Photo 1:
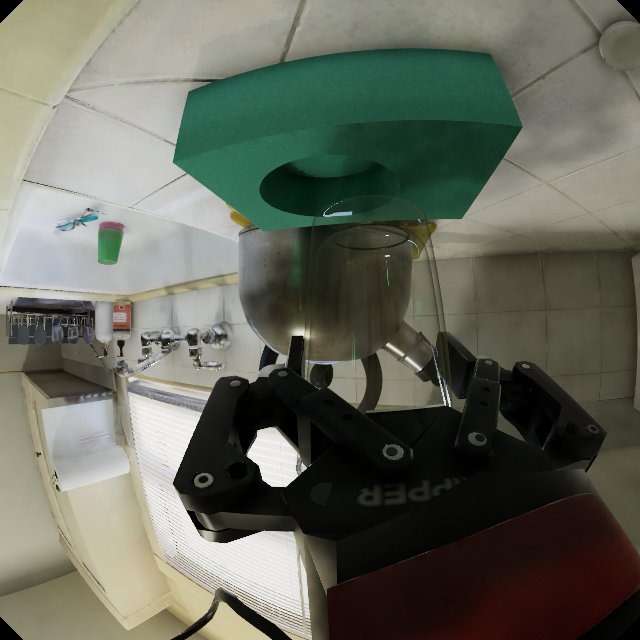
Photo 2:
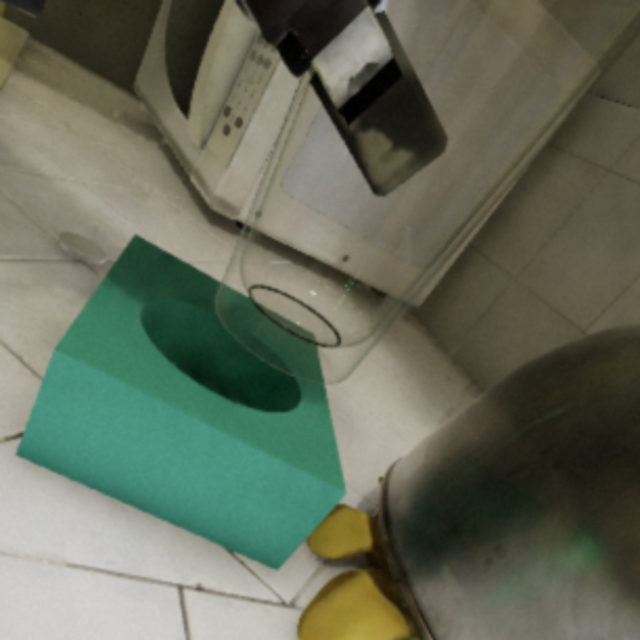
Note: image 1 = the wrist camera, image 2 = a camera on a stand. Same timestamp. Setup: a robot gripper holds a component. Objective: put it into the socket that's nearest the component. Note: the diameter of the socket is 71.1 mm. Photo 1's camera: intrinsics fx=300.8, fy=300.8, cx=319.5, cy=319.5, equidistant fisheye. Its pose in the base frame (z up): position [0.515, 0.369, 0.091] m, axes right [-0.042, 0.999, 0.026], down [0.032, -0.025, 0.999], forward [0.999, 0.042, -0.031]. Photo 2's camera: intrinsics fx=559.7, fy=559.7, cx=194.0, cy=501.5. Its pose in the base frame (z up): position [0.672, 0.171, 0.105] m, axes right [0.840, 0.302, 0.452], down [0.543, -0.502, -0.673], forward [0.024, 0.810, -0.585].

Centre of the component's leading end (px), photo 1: (369, 217)
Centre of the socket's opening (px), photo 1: (329, 192)
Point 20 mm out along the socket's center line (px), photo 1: (331, 228)
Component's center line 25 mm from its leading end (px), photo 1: (371, 260)
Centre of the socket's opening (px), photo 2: (224, 352)
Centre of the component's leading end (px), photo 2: (279, 342)
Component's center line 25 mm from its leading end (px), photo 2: (312, 287)
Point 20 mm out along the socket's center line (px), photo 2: (250, 308)
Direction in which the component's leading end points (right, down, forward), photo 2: [-0.43, 0.69, 0.59]
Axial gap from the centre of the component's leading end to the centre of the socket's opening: 7.9 mm
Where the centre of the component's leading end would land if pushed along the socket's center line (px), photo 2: (269, 357)
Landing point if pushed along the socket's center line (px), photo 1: (368, 204)
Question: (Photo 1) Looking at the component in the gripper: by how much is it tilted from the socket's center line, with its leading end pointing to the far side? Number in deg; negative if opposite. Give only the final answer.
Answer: 2
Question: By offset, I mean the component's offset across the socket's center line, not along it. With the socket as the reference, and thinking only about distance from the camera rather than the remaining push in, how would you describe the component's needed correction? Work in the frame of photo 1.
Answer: Closer to the camera
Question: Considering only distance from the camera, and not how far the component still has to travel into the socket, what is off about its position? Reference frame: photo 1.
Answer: It is too far from the camera
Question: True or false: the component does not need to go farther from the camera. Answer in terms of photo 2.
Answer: True
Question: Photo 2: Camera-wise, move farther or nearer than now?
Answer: Nearer
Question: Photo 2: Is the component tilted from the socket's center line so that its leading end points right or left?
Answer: Right
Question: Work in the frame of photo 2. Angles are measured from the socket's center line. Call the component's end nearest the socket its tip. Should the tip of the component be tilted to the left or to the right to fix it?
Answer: The tip should be tilted to the left.
